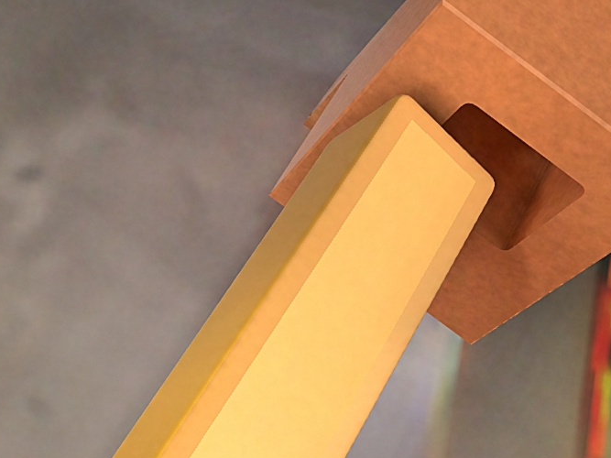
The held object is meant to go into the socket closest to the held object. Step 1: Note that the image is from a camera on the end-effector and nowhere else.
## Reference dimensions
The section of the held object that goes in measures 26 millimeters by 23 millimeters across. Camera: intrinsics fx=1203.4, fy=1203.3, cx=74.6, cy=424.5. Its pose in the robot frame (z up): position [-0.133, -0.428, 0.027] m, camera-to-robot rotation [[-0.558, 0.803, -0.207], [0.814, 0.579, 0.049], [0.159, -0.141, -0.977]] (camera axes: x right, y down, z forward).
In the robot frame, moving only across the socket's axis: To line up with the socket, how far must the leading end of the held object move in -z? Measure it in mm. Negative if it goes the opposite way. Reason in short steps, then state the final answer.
Move right ≈ 14.0 mm, along [-0.06, 0.97, 0.23]
Move away from the camera ≈ 0.8 mm, along [0.25, 0.24, -0.94]
z: 14.0 × 0.23 + 0.8 × -0.94 = 2.5 mm
Answer: -2.5
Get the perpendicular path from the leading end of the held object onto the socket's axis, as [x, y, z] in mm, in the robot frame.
[-0.7, 13.7, 2.5]
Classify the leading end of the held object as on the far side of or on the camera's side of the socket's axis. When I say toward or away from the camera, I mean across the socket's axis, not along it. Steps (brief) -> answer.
Leading end at (413, 157), socket at (487, 180)
Gap along the axis ≈ 3.7 mm
Pushed straight in, it lands at (420, 144)
Its miss has a component of 3.0 px towards the camera
Scale that way ≈ 4.05 px/mm
Offset = 3.0 / 4.05 = 0.7 mm
Answer: camera's side
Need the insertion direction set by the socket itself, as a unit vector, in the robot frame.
[-0.97, 0.00, -0.25]
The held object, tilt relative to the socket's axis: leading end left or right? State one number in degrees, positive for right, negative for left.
1
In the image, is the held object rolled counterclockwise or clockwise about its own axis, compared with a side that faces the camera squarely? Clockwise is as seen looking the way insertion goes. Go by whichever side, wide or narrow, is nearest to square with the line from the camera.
clockwise
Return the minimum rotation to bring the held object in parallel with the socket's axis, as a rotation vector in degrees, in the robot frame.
[0, -5, 0]
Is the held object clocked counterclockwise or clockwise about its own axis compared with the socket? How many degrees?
9° clockwise
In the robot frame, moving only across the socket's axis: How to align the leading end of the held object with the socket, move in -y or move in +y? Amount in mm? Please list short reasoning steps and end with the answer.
Move right ≈ 14.0 mm, along [-0.06, 0.97, 0.23]
Move away from the camera ≈ 0.8 mm, along [0.25, 0.24, -0.94]
y: 14.0 × 0.97 + 0.8 × 0.24 = 13.8 mm
Answer: 13.8 mm +y
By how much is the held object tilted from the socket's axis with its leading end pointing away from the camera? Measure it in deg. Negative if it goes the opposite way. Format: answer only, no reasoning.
-5
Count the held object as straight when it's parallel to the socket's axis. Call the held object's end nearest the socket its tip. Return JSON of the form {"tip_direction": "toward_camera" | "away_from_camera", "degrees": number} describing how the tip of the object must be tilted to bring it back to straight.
{"tip_direction": "away_from_camera", "degrees": 5}
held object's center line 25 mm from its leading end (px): (354, 252)
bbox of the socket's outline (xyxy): [394, 99, 589, 253]
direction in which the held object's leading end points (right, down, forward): [0.53, -0.77, 0.37]
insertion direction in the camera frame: [0.50, -0.74, 0.45]
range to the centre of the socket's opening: 24.1 cm
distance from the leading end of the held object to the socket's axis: 14.0 mm
